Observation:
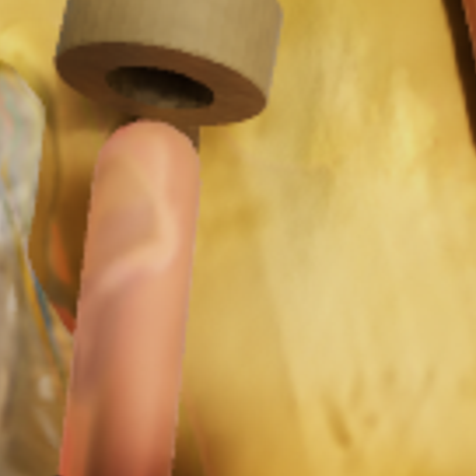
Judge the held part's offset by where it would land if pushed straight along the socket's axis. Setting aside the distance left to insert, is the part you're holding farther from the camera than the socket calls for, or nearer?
Nearer
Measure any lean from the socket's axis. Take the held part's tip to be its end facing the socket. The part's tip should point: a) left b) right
b
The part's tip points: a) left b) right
a
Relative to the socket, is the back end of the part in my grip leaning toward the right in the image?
Yes
